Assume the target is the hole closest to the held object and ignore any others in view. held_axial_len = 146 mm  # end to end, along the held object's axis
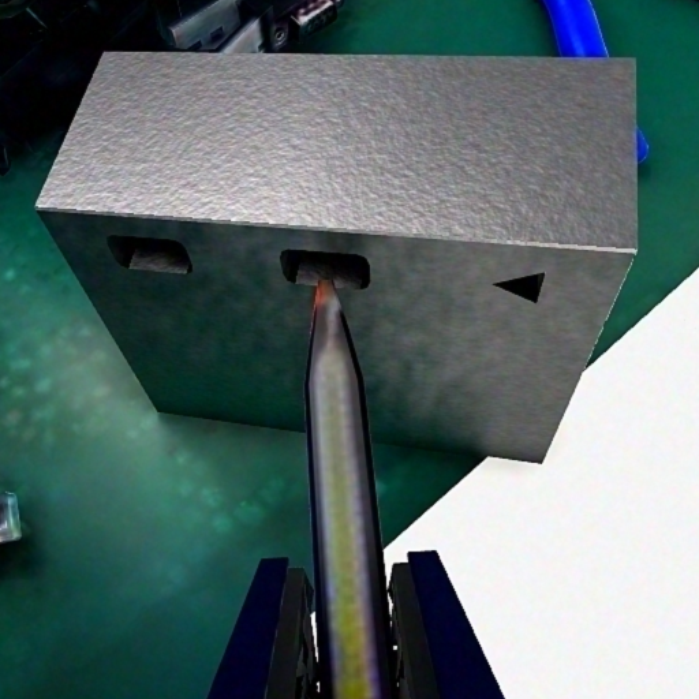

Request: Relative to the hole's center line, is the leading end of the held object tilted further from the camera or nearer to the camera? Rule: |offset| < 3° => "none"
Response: none
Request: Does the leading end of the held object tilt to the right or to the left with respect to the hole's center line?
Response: left
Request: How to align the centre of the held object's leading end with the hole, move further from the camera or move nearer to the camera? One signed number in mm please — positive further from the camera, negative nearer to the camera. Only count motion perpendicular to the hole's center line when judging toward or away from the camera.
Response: 0
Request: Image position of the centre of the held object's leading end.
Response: (325, 281)
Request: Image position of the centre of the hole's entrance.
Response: (325, 269)
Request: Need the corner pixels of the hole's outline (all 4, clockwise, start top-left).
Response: (277, 248), (369, 255), (370, 290), (284, 282)
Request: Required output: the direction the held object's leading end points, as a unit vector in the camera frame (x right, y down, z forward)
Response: [-0.01, -0.88, 0.47]
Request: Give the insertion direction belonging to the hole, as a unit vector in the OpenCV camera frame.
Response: [0.23, -0.86, 0.45]
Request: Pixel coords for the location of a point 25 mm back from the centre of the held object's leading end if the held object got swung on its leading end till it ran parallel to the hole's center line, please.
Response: (298, 410)
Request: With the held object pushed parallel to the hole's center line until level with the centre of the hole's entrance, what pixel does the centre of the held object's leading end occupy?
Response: (327, 270)
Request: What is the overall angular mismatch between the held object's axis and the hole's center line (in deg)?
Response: 14
